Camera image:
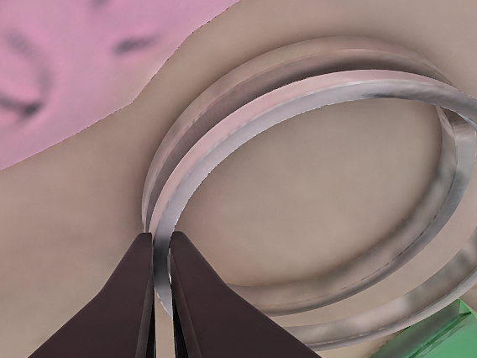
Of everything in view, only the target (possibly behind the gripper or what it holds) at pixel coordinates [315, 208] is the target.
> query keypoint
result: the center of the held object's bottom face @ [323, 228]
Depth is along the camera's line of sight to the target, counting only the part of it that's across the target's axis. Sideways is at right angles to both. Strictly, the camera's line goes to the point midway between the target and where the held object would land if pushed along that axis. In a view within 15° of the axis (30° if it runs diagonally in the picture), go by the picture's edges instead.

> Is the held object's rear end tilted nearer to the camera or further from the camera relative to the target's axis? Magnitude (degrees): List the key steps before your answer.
If it were straight, the held object would be seen about 52° from end-on
It's seen about 48° from end-on
Its rear end leans 52 - 48 = 4° nearer to the camera, so its leading end points further from the camera
Final answer: Nearer, 4°
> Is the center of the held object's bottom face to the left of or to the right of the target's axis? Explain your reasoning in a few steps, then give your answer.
Leading end at [323, 228], target at [315, 208]
Gap along the axis ≈ 7.0 mm
Pushed straight on, it lands at [309, 209]
Its miss has a component of 5.5 px to the left
Scale that way ≈ 4.02 px/mm
Offset = 5.5 / 4.02 = 1.4 mm
Final answer: Left
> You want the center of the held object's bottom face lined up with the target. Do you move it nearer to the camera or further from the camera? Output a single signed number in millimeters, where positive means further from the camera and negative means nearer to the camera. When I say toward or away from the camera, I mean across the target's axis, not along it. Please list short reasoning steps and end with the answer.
Leading end at [323, 228], target at [315, 208]
Gap along the axis ≈ 7.0 mm
Pushed straight on, it lands at [309, 209]
Its miss has a component of 2.5 px nearer to the camera
Scale that way ≈ 2.68 px/mm
Offset = 2.5 / 2.68 = 0.9 mm
Final answer: +0.9
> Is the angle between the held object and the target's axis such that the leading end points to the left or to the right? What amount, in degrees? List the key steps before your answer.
Leading end at [323, 228]
10 mm back along its center line: [338, 260]
If it were straight, that would be at [344, 259]
The difference has a component of 4.7 px to the left
At about 4.55 px/mm, that's 4.7 / 4.55 = 1.0 mm
Its rear end leans asin(1.0 / 10) = 6° that way, so its leading end points to the right
Final answer: Right, 6°
